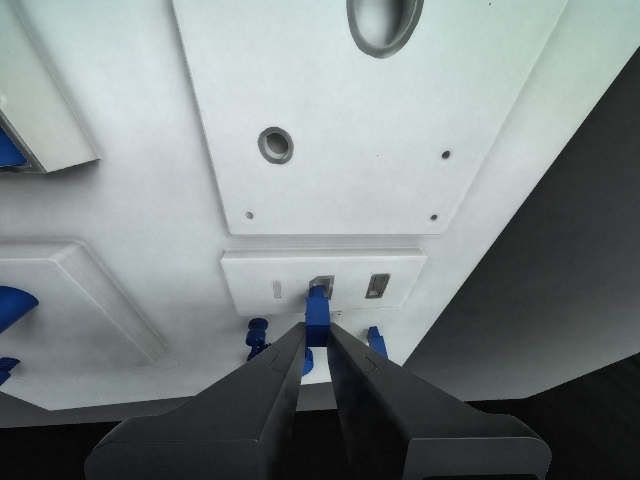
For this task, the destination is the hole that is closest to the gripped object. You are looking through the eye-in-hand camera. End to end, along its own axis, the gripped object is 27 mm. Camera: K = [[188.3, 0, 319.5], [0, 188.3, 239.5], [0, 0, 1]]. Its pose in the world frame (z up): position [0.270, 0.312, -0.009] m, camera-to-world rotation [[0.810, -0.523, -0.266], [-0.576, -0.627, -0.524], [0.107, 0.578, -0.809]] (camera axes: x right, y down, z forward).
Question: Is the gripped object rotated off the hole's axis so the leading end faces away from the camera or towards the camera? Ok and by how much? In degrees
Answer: away, 2°
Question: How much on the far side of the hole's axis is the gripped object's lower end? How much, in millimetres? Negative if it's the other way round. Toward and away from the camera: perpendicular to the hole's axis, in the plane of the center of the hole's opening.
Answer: 3
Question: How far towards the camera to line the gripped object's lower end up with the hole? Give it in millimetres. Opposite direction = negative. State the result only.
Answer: 3
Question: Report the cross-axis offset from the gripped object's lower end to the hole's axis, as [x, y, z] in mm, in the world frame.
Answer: [5.0, 1.0, 0.0]
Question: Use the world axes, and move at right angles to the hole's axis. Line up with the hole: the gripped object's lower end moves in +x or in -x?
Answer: +x
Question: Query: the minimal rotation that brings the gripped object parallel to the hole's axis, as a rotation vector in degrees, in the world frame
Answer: [4, 2, 0]
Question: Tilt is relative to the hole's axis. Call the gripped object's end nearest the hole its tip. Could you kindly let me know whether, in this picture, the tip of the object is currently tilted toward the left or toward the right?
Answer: The tip is tilted toward the right.
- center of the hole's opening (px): (321, 288)
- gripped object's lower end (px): (315, 295)
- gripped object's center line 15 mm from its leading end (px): (316, 316)
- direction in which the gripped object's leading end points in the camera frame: [-0.04, -0.55, 0.83]
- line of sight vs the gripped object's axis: 50°
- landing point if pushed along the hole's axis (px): (315, 293)
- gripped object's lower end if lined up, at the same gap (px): (321, 290)
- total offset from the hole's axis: 5 mm
